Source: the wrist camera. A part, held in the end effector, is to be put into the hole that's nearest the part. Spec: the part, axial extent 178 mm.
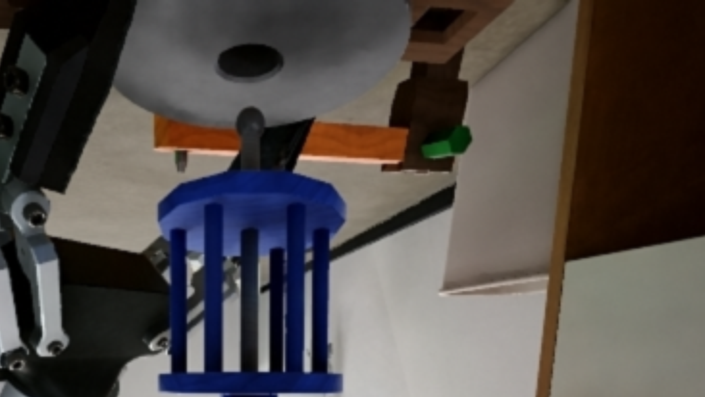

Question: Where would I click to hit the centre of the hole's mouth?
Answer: [248, 64]
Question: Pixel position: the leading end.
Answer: [250, 109]
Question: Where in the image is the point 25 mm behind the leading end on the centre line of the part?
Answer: [249, 204]
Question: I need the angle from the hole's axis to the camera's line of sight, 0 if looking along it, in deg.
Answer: 63
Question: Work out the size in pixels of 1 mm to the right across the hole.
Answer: 3.8
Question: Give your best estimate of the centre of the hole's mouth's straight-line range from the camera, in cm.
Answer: 15.5 cm
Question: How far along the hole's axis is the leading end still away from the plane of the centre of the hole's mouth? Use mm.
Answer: 11.4 mm
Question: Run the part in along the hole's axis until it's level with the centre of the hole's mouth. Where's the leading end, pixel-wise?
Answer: [250, 61]
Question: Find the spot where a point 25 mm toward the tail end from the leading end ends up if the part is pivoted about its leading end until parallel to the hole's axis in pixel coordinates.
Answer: [250, 208]
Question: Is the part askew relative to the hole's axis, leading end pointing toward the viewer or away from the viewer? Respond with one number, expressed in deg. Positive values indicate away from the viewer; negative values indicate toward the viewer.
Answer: 7
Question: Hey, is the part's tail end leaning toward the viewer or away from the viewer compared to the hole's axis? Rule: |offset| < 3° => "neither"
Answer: Toward
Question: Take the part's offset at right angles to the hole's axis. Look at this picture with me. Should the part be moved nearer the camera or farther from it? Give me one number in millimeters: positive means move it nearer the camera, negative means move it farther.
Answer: -1.6 mm
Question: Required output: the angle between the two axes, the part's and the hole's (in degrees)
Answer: 7
